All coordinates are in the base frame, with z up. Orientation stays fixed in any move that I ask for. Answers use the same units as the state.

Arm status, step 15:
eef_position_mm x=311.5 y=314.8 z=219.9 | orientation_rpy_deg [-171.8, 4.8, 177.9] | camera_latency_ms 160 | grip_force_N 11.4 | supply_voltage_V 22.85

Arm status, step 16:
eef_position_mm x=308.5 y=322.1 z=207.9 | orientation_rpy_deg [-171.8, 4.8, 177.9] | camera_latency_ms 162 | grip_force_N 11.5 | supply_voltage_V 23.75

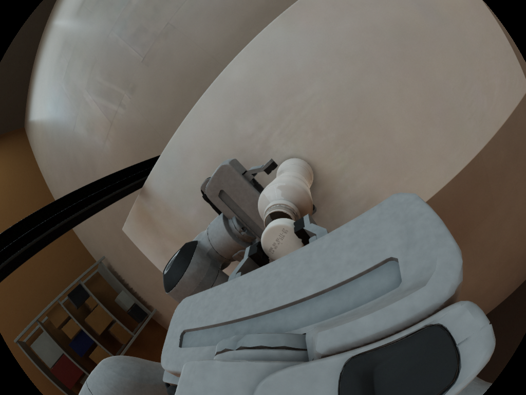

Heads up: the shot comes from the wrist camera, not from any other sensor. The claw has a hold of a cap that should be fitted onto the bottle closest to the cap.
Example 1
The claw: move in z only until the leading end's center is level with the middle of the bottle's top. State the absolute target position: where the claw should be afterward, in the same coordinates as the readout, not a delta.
x=308.5 y=322.1 z=183.1

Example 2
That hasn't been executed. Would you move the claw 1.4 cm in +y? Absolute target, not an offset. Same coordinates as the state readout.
x=308.5 y=336.1 z=207.9

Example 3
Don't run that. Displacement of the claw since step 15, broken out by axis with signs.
x=-3.0 y=7.3 z=-12.0

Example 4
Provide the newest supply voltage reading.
23.75 V
